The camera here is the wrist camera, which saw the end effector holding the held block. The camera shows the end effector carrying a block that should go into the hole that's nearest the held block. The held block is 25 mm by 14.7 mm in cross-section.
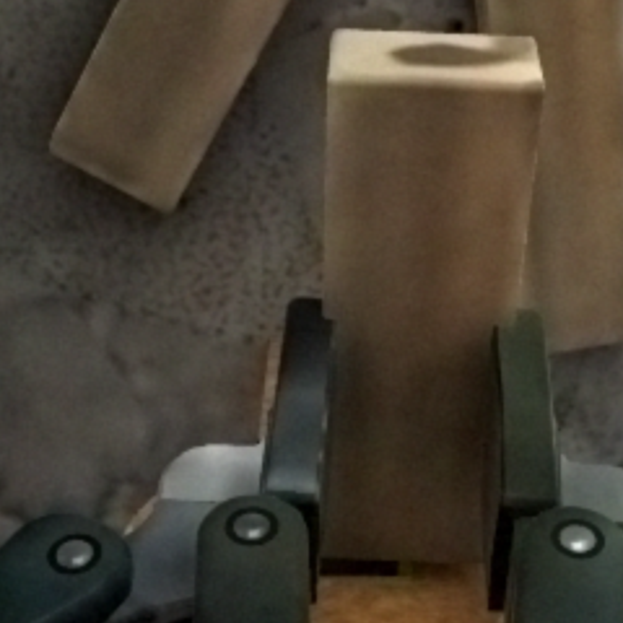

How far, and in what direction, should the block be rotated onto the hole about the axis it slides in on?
5 degrees counterclockwise
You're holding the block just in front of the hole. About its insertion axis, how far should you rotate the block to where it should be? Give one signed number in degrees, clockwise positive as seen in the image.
-5°
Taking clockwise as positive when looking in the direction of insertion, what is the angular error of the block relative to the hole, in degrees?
5°
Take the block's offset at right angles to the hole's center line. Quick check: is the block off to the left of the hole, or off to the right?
It's off to the right.
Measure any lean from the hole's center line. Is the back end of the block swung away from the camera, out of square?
No
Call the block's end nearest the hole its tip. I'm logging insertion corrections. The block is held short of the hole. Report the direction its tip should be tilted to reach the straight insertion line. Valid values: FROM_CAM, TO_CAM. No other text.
TO_CAM
